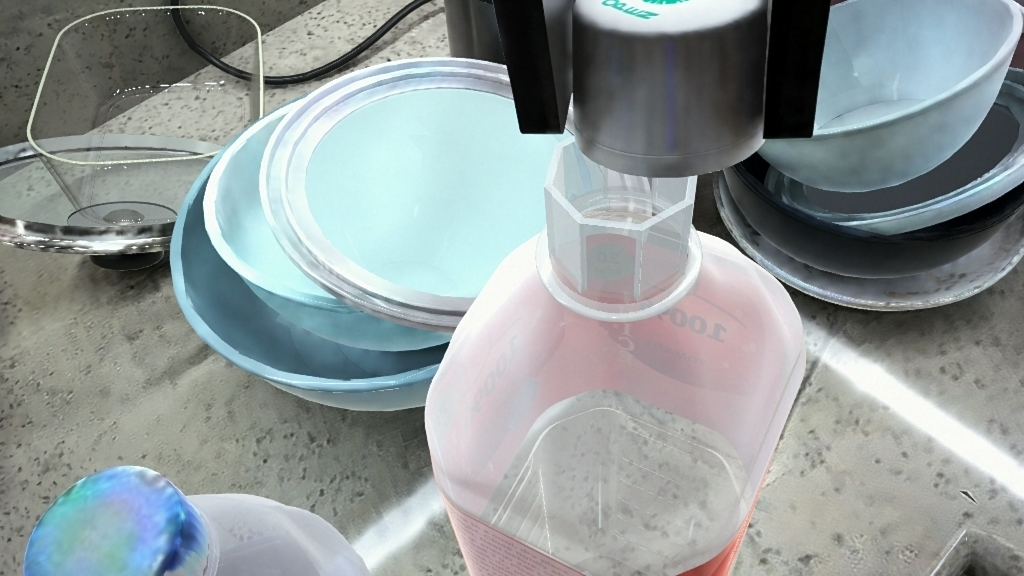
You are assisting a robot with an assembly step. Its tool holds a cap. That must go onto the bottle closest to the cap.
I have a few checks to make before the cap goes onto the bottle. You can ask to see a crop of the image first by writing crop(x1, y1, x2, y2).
crop(500, 0, 910, 410)
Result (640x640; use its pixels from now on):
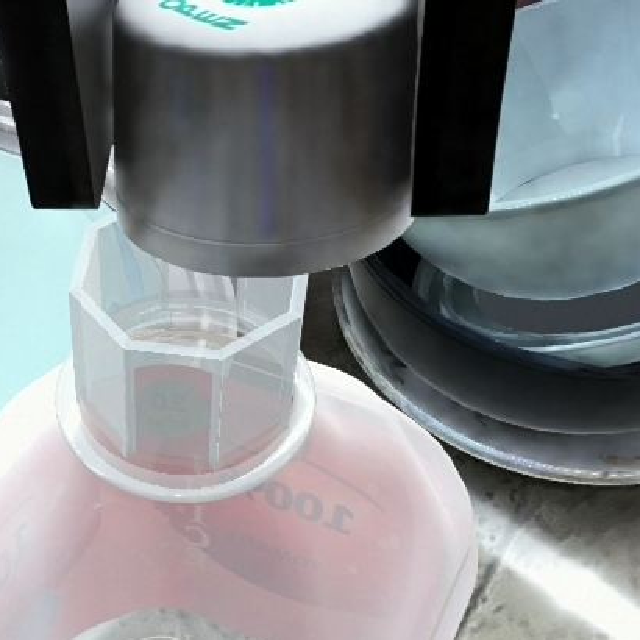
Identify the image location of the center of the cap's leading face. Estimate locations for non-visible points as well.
[264, 203]
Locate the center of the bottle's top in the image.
[190, 268]
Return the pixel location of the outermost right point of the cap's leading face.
[419, 199]
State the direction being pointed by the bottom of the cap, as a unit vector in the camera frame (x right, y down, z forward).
[0.10, 0.79, 0.61]
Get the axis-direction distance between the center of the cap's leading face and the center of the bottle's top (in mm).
7 mm
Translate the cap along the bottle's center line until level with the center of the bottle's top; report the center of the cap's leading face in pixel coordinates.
[260, 247]
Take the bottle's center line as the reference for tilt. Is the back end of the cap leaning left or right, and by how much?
Left, 3°
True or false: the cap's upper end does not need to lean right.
false
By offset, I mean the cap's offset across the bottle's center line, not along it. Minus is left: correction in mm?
-8 mm
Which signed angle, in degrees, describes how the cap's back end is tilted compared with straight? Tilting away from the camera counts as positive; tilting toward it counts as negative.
+14°
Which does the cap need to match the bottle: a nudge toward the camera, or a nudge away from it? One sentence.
It needs a nudge toward the camera.
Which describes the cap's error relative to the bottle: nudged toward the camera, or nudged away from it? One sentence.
It's nudged away from the camera.
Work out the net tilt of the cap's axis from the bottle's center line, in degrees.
15°
